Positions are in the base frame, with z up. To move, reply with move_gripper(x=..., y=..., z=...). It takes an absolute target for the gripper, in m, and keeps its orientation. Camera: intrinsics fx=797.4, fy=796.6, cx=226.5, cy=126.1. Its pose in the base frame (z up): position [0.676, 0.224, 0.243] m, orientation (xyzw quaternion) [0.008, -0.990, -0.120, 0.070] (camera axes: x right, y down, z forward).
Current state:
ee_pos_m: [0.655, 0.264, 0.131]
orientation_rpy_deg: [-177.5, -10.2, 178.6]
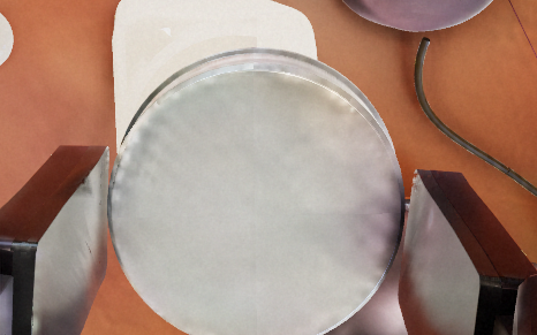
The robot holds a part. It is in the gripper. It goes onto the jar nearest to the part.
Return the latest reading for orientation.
[-177.5, -10.2, 178.6]
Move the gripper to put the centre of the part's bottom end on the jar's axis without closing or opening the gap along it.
move_gripper(x=0.655, y=0.262, z=0.131)
